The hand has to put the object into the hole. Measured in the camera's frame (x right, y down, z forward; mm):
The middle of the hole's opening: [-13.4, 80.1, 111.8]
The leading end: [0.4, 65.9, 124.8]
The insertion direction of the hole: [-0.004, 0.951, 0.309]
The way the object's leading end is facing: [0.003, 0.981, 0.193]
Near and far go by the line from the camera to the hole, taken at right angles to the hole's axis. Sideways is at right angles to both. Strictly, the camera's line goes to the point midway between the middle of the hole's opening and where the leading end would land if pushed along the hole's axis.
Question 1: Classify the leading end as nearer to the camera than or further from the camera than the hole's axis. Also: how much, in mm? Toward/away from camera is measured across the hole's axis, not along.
Further, 15.8 mm
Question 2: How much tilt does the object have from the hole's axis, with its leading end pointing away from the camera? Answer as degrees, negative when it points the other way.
-7
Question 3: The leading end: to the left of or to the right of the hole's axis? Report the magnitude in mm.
Right, 14.9 mm
